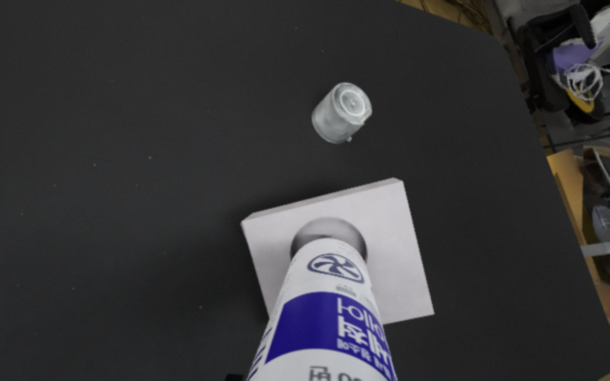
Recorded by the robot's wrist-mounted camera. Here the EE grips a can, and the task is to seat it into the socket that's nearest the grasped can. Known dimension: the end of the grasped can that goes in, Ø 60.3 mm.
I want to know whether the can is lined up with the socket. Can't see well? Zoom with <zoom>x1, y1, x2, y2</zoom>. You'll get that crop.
<zoom>220, 161, 440, 381</zoom>
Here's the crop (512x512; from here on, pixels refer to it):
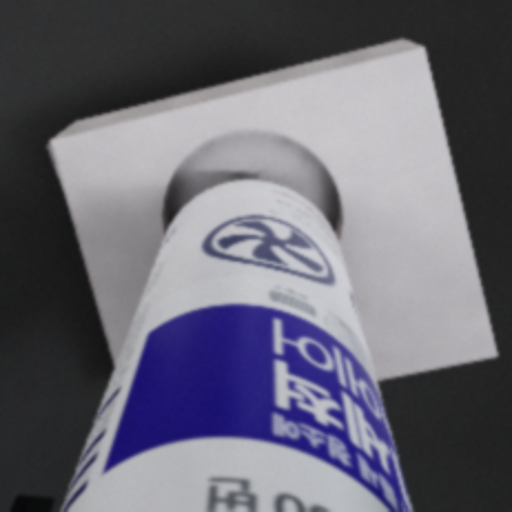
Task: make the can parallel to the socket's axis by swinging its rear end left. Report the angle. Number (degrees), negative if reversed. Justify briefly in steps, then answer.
Leading end at (250, 262)
50 mm back along its center line: (247, 333)
If it were straight, that would be at (248, 331)
The difference has a component of 0.9 px left
At about 3.71 px/mm, that's 0.9 / 3.71 = 0.2 mm
Its rear end leans asin(0.2 / 50) = 0° that way
Answer: 0
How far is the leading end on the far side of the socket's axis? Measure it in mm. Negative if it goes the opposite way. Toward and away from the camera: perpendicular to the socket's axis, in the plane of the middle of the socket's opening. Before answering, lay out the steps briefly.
Leading end at (250, 262), socket at (251, 218)
Gap along the axis ≈ 3.7 mm
Pushed straight in, it lands at (251, 258)
Its miss has a component of 40.1 px farther from the camera
Scale that way ≈ 2.83 px/mm
Offset = 40.1 / 2.83 = 14.2 mm
Answer: 14.2
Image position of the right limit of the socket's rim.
(342, 223)
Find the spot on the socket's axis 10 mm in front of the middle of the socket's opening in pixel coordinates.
(251, 227)
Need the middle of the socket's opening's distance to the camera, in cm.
25.7 cm
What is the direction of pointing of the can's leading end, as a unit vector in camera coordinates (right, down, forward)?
[0.09, -0.13, 0.99]
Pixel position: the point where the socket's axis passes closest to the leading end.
(251, 221)
